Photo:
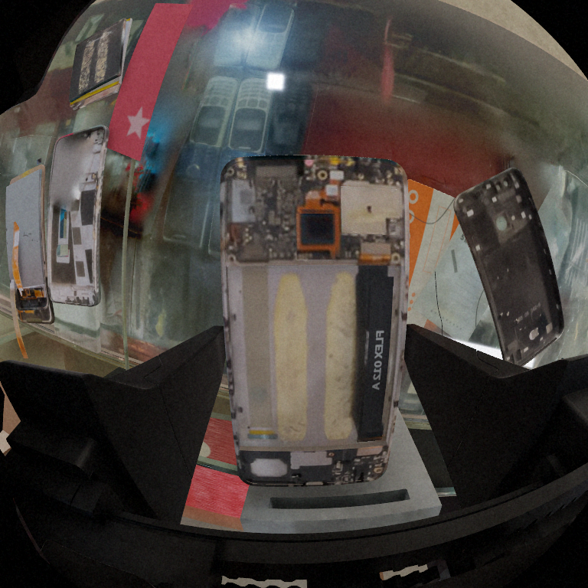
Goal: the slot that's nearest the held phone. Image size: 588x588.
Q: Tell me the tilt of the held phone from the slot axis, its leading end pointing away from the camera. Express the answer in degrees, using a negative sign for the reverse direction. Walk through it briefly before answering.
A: Leading end at [312, 482]
50 mm back along its center line: [314, 391]
If it were straight, that would be at [306, 393]
The difference has a component of 2.0 px further from the camera
At about 1.2 px/mm, that's 2.0 / 1.2 = 1.7 mm
Its rear end leans asin(1.7 / 50) = 2° that way, so its leading end points nearer to the camera
Answer: -2
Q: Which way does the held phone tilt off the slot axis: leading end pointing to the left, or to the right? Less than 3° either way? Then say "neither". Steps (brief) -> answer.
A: Leading end at [312, 482]
50 mm back along its center line: [314, 391]
If it were straight, that would be at [306, 393]
The difference has a component of 8.2 px to the right
At about 2.55 px/mm, that's 8.2 / 2.55 = 3.2 mm
Its rear end leans asin(3.2 / 50) = 4° that way, so its leading end points to the left
Answer: Left
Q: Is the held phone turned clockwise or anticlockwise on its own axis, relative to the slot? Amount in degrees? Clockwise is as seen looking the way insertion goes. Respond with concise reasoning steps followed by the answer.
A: Across its leading end, its midline runs from [247, 482] to [375, 477]
Matched to the slot, that would run from [248, 478] to [376, 480]
So it's rolled about 4° anticlockwise
Answer: Anticlockwise, 4°
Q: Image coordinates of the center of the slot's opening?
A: [339, 501]
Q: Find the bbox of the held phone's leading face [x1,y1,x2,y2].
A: [246, 473, 377, 486]
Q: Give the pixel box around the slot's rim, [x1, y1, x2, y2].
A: [268, 488, 410, 508]
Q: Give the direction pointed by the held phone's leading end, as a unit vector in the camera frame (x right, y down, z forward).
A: [0.01, 0.99, 0.13]
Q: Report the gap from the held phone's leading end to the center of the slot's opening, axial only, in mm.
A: 15.6 mm
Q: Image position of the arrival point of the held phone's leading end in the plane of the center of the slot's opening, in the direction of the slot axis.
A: [313, 502]
